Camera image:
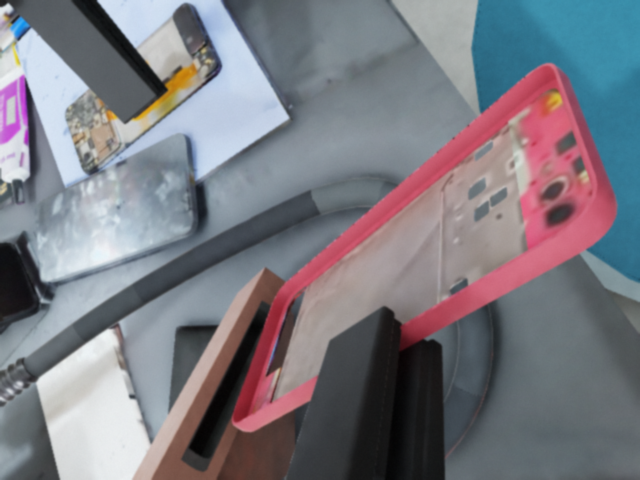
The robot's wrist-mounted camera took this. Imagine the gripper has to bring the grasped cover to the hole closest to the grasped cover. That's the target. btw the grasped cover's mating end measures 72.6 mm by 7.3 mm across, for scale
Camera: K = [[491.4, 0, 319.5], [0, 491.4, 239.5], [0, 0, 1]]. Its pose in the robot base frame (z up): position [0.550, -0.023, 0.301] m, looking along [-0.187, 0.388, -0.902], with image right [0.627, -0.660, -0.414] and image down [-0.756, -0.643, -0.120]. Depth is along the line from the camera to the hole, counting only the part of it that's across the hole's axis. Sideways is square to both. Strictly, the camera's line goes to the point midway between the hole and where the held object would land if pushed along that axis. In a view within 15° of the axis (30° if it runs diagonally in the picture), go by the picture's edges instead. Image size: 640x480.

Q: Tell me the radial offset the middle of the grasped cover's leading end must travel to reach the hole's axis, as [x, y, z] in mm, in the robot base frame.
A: [-2.2, -1.1, 3.7]
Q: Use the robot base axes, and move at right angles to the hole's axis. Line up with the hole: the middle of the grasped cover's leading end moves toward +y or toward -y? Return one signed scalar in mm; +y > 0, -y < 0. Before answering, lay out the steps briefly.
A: Move toward the bottom of the picture ≈ 0.7 mm, along [-0.22, -0.95, -0.23]
Move away from the viewer ≈ -4.4 mm, along [0.46, 0.10, -0.88]
y: 0.7 × -0.95 + -4.4 × 0.1 = -1.1 mm
Answer: -1.1
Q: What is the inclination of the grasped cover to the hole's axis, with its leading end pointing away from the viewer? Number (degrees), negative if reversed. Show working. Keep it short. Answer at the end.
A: Leading end at (261, 355)
50 mm back along its center line: (330, 305)
If it were straight, that would be at (328, 307)
The difference has a component of 2.2 px away from the viewer
At about 1.92 px/mm, that's 2.2 / 1.92 = 1.1 mm
Its tail end leans asin(1.1 / 50) = 1° that way, so its leading end points toward the viewer
Answer: -1
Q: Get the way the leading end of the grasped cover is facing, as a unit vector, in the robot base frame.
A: [-0.87, 0.30, -0.39]
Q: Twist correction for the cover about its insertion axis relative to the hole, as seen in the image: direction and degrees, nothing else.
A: clockwise 5°
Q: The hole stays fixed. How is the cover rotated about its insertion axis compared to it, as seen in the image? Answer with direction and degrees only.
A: counterclockwise 5 degrees
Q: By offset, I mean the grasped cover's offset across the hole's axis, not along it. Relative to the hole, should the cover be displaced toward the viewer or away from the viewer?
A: Toward the viewer
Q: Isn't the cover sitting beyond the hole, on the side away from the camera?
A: Yes
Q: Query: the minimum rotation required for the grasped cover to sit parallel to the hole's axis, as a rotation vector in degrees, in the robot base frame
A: [0, -1, 0]
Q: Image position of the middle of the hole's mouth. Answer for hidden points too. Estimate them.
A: (237, 375)
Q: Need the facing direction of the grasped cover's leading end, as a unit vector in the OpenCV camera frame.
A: [-0.58, 0.52, 0.63]
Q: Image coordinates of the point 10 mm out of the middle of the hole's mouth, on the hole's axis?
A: (247, 367)
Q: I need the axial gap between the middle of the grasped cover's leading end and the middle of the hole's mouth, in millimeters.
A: 16.7 mm
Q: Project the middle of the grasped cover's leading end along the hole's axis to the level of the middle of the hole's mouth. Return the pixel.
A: (243, 369)
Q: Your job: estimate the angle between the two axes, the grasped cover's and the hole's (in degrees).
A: 1°
